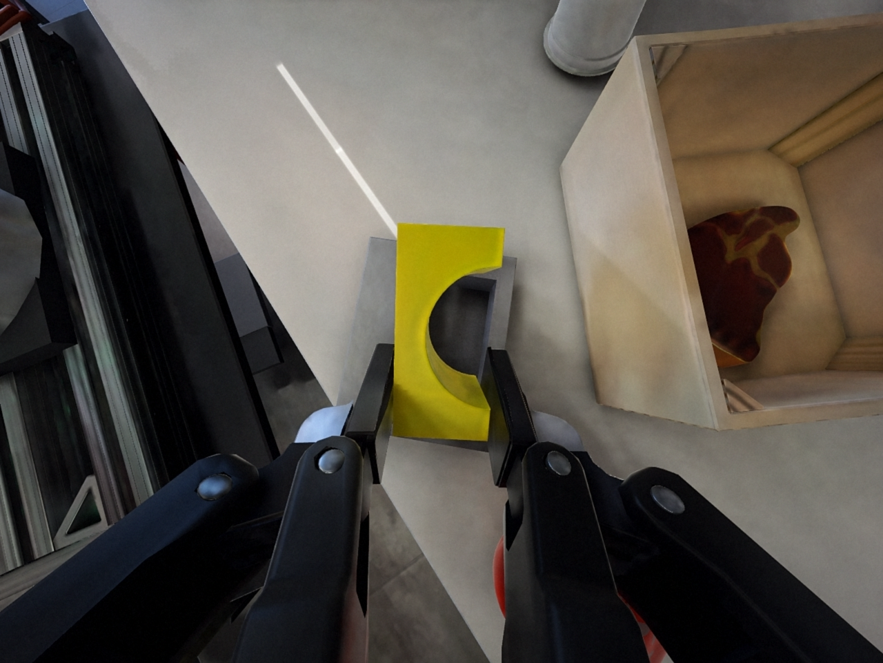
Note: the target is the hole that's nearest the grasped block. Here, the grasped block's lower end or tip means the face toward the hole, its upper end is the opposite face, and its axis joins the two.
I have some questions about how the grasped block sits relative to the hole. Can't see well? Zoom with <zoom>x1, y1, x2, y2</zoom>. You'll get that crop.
<zoom>290, 150, 590, 450</zoom>
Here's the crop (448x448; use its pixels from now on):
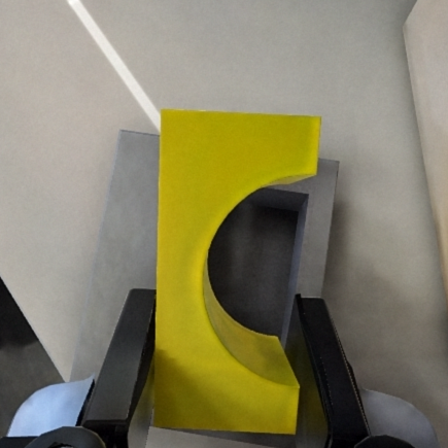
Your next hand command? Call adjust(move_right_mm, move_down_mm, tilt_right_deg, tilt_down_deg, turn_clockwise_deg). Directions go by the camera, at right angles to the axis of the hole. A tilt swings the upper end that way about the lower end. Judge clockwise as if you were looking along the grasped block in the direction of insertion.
adjust(4.7, 6.1, -2, -16, 6)
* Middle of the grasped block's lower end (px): [228, 259]
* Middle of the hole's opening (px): [245, 287]
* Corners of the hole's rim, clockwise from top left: [212, 179], [309, 194], [280, 401], [178, 384]
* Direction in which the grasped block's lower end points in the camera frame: [-0.01, -0.16, 0.99]
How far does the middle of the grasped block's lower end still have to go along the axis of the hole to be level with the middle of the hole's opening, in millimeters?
Hard to tell when looking along the axis: roughly 5 to 18 mm. A side view would settle it.
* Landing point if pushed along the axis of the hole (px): [229, 266]
